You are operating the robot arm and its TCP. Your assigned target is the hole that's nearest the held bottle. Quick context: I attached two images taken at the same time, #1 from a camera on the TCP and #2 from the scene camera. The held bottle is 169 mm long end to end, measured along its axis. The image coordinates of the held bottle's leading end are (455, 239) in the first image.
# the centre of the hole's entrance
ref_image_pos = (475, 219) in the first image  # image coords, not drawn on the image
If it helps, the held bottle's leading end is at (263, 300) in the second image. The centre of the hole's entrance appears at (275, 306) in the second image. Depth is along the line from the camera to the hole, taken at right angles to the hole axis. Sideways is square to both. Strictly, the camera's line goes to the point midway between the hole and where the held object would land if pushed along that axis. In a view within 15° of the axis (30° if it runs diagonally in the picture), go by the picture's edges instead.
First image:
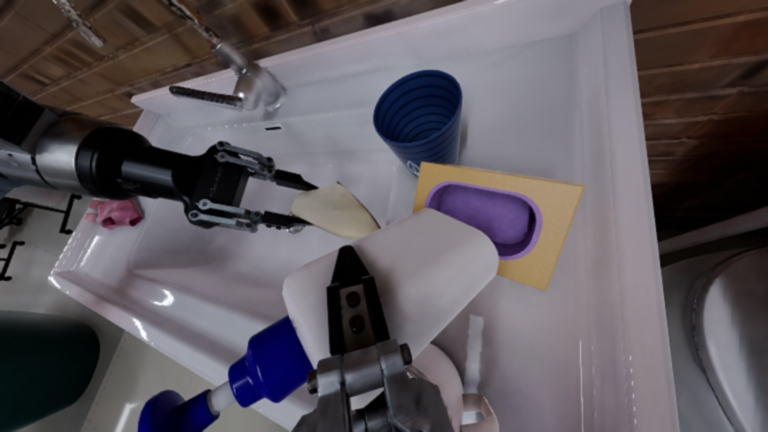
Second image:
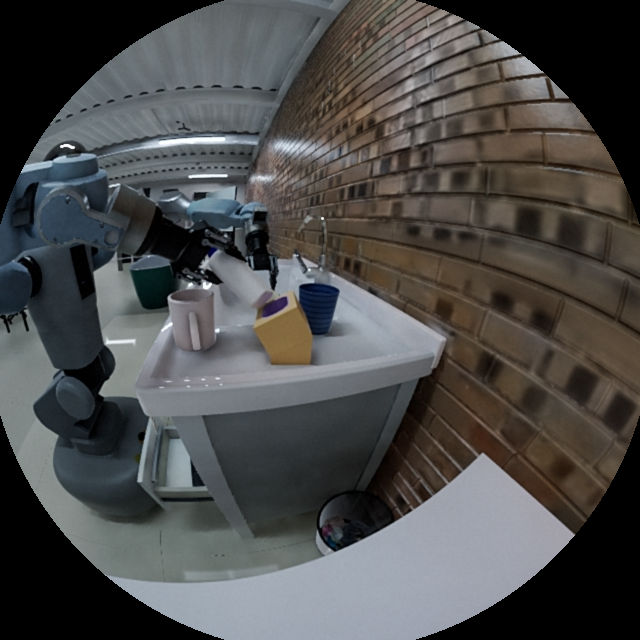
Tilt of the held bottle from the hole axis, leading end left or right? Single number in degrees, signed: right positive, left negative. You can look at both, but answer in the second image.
+16
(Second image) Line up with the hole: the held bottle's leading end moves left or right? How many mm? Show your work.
Leading end at (263, 300), hole at (275, 306)
Gap along the axis ≈ 15.8 mm
Pushed straight in, it lands at (267, 308)
Its miss has a component of 7.7 px left
Scale that way ≈ 0.6 px/mm
Offset = 7.7 / 0.6 = 12.8 mm
Final answer: right, 12.8 mm
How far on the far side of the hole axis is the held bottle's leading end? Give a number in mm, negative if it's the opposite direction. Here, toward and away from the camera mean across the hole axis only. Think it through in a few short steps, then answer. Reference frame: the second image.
The second image: leading end at (263, 300), hole at (275, 306)
The first image: leading end at (455, 239), hole at (475, 219)
Let g be the gap along the axis, d the offset away from the second image's camera, and s the offset to the right in the second image
s ≈ -12.8 mm
In the second image it looks 17.7 mm out along the axis: 0.97 g + 0.25 d = 17.7
In the first image it looks 1.3 mm across the axis (down is positive): -0.74 d - 0.67 s = 1.3
Solving: g = 15.7 mm, d = 9.8 mm
Final answer: +9.8
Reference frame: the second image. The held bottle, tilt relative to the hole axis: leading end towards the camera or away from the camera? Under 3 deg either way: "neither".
towards
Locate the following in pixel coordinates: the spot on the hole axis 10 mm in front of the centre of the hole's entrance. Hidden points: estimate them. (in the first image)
(472, 221)
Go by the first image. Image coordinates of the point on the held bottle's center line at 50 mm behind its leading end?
(402, 275)
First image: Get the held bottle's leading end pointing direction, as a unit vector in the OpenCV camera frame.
[0.79, -0.39, 0.47]
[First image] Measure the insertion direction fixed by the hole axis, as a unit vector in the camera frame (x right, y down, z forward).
[0.54, -0.17, 0.83]
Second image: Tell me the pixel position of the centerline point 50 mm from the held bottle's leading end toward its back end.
(243, 280)
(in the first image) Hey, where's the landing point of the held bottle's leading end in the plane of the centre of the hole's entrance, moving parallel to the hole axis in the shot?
(461, 234)
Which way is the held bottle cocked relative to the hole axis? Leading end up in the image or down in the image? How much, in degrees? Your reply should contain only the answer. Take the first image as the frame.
up, 17 deg
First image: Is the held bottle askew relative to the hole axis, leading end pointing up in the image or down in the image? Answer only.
up
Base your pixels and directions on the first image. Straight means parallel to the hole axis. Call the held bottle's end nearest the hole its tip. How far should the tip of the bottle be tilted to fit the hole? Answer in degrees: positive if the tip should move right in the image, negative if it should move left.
-22°
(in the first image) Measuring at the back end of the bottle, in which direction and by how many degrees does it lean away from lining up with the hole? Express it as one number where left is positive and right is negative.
+22°
